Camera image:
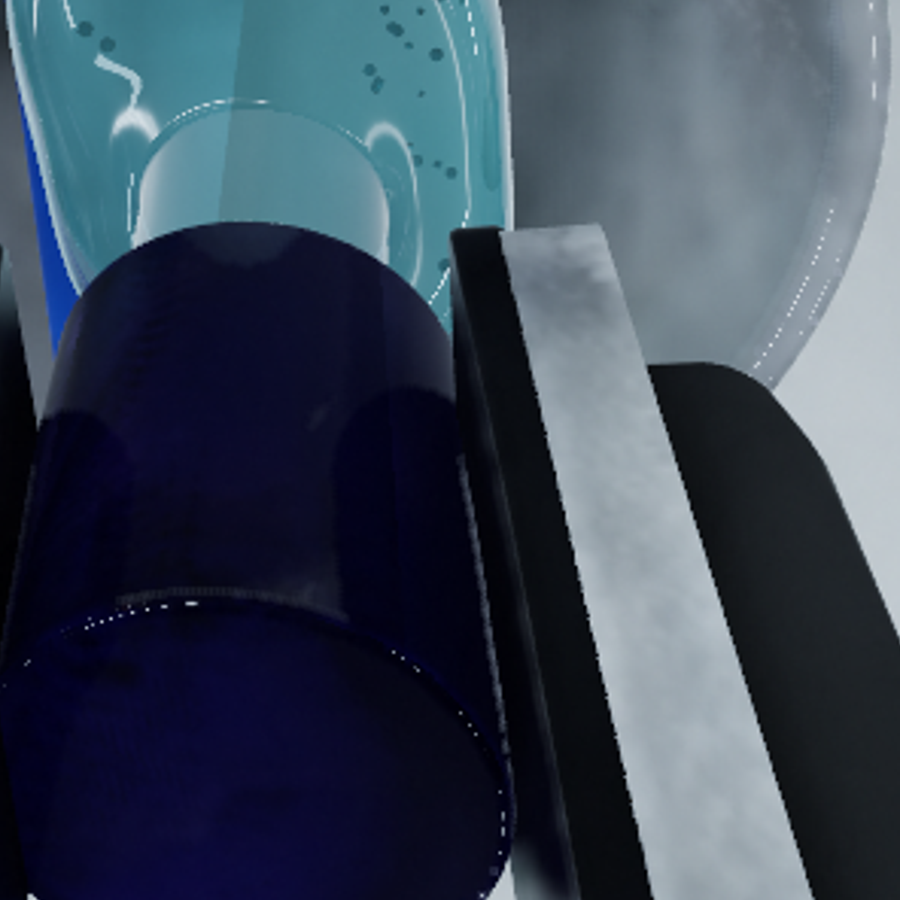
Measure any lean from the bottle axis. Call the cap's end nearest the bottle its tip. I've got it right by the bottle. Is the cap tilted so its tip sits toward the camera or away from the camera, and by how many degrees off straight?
Tip away from the camera, 4°

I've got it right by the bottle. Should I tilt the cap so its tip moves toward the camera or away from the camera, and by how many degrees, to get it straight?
Tip toward the camera, 4°

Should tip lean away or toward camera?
toward

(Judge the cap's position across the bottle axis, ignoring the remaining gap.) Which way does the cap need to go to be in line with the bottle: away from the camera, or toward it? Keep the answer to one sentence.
It needs to go toward the camera.

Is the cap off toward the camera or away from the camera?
away from the camera
